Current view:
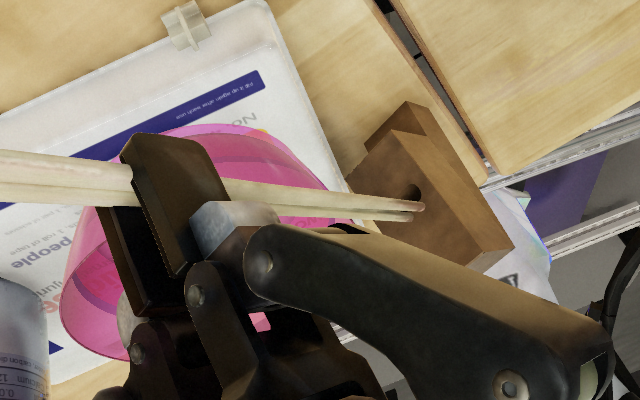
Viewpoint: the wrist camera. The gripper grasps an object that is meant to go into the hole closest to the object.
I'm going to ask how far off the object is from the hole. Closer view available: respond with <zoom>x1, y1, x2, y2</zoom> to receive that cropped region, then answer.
<zoom>350, 150, 490, 290</zoom>
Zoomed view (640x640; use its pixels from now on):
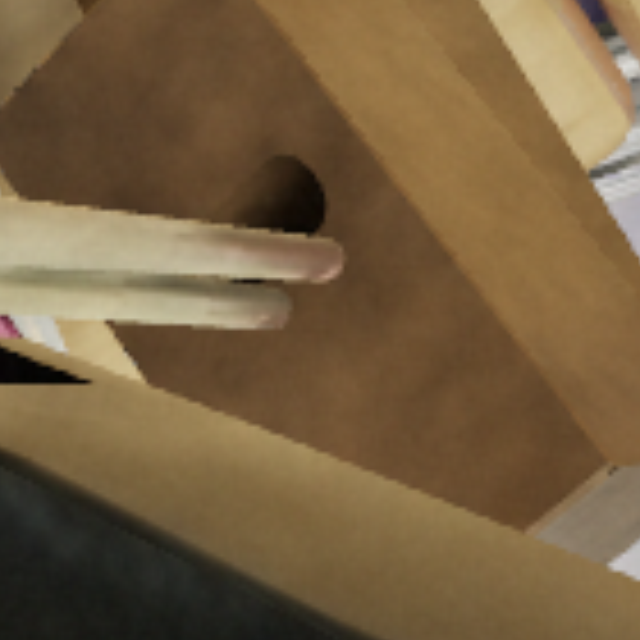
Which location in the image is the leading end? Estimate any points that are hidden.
(304, 284)
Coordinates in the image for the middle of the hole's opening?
(258, 226)
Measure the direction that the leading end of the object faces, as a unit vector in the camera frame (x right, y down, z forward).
[0.63, 0.06, 0.77]
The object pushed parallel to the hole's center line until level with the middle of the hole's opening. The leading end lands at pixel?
(340, 284)
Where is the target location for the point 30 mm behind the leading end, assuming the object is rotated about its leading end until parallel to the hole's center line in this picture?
(122, 287)
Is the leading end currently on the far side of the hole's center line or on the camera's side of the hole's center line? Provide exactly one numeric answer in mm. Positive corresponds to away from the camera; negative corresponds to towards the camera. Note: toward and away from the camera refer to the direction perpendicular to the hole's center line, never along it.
-8.5
